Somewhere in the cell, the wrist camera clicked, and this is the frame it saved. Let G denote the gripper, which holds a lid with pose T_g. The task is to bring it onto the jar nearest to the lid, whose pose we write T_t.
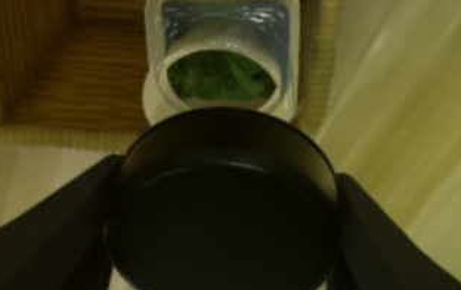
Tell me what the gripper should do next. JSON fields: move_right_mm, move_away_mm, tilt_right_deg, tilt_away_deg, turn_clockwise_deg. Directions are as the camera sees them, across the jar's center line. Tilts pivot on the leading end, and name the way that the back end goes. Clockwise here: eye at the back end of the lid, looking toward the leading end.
{"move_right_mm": -5.2, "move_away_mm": 1.8, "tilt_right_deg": 0, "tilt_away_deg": 0, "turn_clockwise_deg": 0}
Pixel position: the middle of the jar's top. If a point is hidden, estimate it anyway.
(217, 107)
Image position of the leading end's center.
(228, 196)
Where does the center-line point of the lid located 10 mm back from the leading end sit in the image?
(223, 235)
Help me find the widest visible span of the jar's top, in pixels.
151
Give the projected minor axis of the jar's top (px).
123
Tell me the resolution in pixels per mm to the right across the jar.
4.0
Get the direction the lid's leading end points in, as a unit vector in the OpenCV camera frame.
[0.01, -0.51, 0.86]
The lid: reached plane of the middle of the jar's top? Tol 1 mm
no
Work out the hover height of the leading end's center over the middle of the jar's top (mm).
32.5
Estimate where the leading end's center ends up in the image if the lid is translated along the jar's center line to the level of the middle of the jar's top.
(238, 104)
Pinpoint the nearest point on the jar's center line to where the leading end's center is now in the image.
(201, 199)
